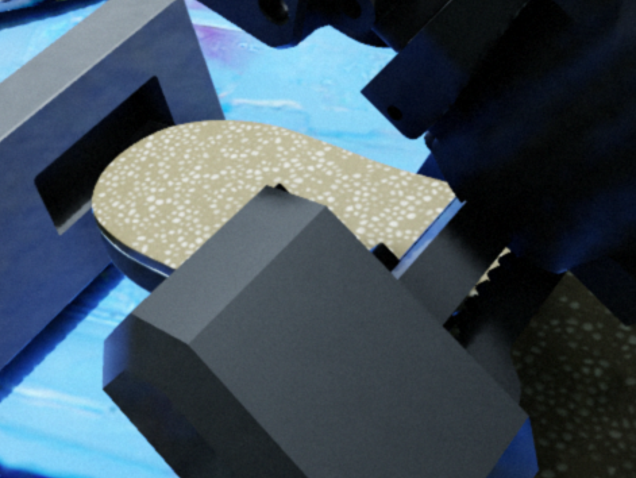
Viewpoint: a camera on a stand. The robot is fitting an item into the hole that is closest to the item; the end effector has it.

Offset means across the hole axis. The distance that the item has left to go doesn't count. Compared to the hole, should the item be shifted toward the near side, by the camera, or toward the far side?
Toward the near side, 10 mm.

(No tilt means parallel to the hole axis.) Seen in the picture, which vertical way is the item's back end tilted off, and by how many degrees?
Down, 7°

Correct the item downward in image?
No
